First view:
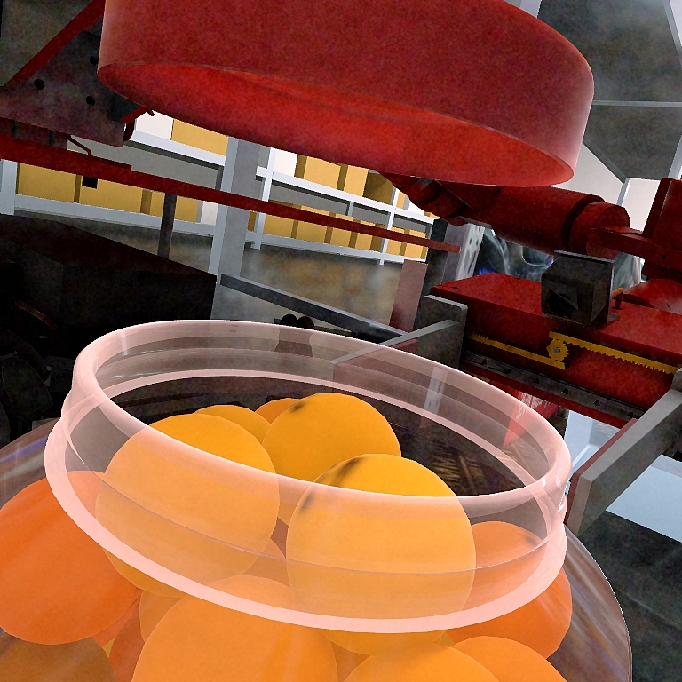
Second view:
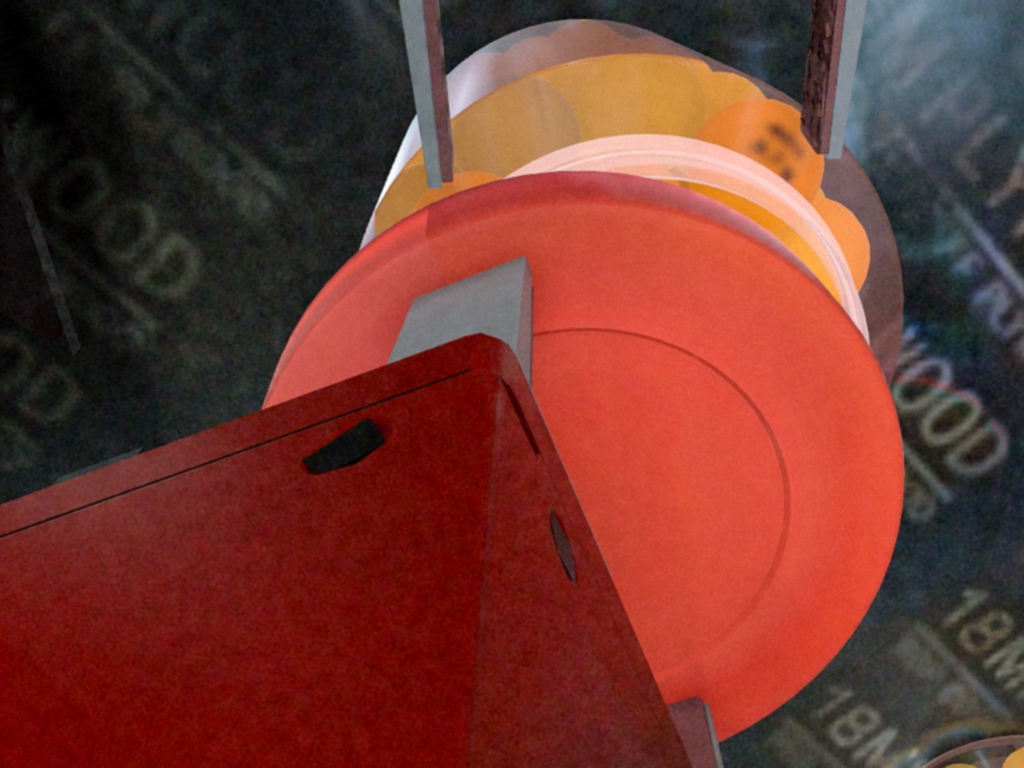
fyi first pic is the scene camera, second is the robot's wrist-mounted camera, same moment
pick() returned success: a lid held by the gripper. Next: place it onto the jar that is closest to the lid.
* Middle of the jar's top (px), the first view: (331, 379)
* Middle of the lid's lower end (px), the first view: (340, 140)
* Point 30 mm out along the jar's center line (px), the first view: (354, 268)
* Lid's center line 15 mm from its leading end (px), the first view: (350, 84)
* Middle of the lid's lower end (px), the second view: (568, 474)
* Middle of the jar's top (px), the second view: (643, 393)
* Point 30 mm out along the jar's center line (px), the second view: (661, 442)
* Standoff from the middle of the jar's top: 62.8 mm
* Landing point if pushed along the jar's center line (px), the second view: (550, 364)
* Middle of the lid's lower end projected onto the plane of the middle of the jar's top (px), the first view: (299, 350)

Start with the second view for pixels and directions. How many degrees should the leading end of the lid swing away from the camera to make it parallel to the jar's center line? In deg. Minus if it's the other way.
1

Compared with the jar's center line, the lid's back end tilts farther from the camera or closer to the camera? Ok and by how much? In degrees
1° farther

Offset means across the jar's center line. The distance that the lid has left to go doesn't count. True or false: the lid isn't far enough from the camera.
True

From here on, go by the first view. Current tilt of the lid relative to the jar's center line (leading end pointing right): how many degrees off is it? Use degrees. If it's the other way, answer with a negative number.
1
